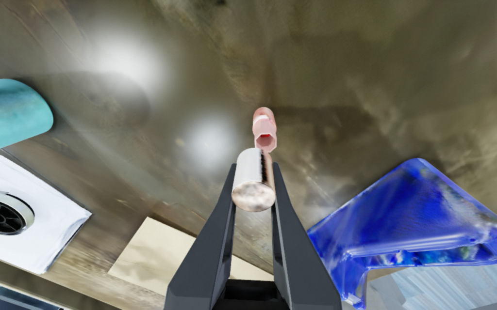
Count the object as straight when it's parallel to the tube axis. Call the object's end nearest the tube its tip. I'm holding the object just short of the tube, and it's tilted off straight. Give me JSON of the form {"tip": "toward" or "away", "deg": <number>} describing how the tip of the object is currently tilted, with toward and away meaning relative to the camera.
{"tip": "toward", "deg": 4}
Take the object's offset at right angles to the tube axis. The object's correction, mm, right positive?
9 mm
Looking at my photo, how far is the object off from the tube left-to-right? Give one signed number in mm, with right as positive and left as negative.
-9 mm
